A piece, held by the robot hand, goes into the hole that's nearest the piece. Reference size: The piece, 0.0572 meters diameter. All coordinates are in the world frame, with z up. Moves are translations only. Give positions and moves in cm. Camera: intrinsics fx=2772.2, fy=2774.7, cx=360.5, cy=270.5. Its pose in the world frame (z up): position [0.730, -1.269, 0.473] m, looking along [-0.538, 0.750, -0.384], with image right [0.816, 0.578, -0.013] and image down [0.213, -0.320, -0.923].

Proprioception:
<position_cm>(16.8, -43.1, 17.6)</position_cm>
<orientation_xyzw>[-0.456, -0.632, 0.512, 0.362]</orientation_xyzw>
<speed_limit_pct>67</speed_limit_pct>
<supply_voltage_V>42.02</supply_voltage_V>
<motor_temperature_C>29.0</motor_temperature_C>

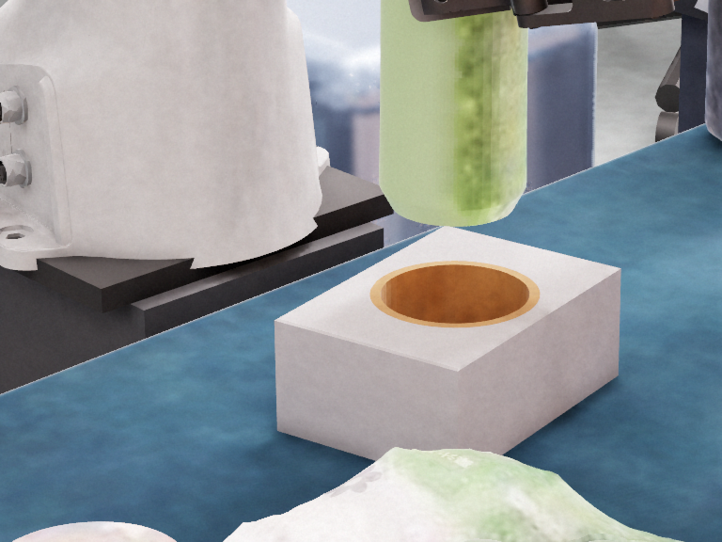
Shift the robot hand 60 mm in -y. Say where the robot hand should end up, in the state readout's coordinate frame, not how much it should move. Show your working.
Now at (16.8, -43.1, 17.6)
Move by (0.0, -6.0, 0.0)
x: 16.8 + 0.0 = 16.8
y: -43.1 - 6.0 = -49.1
z: 17.6 + 0.0 = 17.6
Answer: (16.8, -49.1, 17.6)
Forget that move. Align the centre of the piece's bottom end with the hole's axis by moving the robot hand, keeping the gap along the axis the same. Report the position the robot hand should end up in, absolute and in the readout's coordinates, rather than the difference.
(17.4, -43.8, 17.6)
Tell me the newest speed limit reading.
67%
